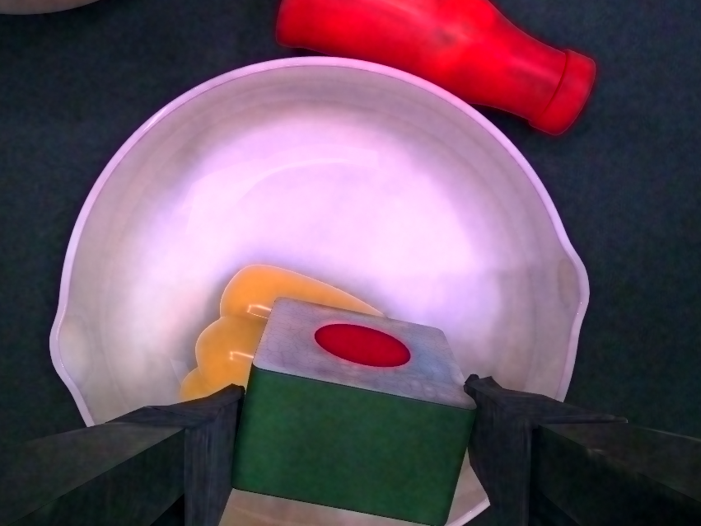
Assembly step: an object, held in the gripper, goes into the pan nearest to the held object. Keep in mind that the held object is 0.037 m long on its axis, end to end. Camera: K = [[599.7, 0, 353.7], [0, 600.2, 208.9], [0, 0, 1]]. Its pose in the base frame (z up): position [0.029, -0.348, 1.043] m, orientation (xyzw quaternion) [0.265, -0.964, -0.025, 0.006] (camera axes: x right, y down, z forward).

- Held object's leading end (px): [349, 356]
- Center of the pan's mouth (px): [319, 315]
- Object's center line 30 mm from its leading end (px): [351, 427]
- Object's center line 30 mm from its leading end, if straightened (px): [348, 409]
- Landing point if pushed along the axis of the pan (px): [350, 351]
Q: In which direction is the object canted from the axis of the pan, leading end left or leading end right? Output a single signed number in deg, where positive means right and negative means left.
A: -1
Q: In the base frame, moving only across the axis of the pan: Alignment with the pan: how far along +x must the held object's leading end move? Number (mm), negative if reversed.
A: 10
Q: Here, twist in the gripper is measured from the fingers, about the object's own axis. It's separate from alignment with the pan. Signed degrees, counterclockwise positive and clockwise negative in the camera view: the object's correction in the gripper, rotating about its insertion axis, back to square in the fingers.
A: 12°
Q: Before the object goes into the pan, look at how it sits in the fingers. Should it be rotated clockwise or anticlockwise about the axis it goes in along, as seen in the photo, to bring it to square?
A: It should be rotated anticlockwise.
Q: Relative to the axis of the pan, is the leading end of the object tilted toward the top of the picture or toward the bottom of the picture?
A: Up
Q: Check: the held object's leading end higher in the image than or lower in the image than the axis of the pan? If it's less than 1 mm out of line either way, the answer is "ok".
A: Lower
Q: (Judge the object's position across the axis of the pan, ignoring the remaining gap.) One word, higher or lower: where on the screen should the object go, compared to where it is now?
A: higher
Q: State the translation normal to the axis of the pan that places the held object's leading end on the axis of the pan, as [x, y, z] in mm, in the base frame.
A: [10.2, -3.4, 0.0]
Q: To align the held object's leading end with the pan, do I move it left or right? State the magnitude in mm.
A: Left, 7 mm
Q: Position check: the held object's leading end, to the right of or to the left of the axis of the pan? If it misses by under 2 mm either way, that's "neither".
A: Right
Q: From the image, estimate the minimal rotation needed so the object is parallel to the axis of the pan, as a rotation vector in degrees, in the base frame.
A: [5, 4, 0]
